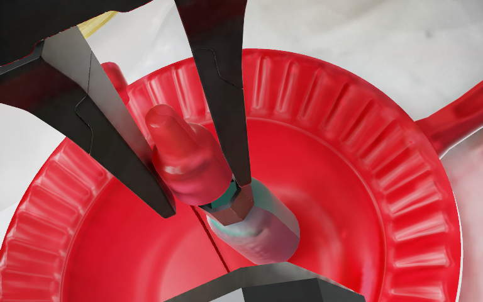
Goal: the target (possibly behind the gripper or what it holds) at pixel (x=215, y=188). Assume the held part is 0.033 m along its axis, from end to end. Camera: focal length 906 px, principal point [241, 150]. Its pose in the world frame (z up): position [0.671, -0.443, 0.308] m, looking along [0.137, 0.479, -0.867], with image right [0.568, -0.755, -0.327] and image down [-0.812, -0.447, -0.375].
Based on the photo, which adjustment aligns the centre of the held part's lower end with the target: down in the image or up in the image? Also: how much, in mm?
Down, 2 mm
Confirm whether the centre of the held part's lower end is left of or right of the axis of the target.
Left
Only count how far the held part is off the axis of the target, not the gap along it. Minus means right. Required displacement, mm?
-3 mm
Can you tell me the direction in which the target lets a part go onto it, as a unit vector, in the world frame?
[0.00, 0.00, -1.00]
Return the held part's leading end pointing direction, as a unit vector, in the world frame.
[-0.19, -0.12, -0.97]
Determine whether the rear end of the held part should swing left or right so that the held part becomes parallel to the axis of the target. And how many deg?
Left, 1 degree
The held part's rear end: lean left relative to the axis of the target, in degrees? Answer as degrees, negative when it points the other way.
-1
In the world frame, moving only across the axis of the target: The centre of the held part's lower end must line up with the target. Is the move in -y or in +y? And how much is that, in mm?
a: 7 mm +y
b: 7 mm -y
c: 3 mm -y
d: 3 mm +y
c
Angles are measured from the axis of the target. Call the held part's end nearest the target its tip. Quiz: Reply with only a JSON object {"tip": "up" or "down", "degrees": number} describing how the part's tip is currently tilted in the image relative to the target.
{"tip": "down", "degrees": 13}
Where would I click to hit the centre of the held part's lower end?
[202, 178]
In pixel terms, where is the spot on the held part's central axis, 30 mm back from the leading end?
[166, 120]
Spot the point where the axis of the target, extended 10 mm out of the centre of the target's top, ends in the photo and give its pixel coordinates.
[204, 176]
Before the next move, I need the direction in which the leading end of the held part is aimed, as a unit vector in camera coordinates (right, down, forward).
[0.31, 0.57, 0.76]
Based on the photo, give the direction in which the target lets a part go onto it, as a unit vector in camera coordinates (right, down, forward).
[0.33, 0.38, 0.87]
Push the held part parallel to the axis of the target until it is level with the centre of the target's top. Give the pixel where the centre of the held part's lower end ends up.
[208, 183]
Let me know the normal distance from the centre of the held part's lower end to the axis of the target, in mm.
3 mm
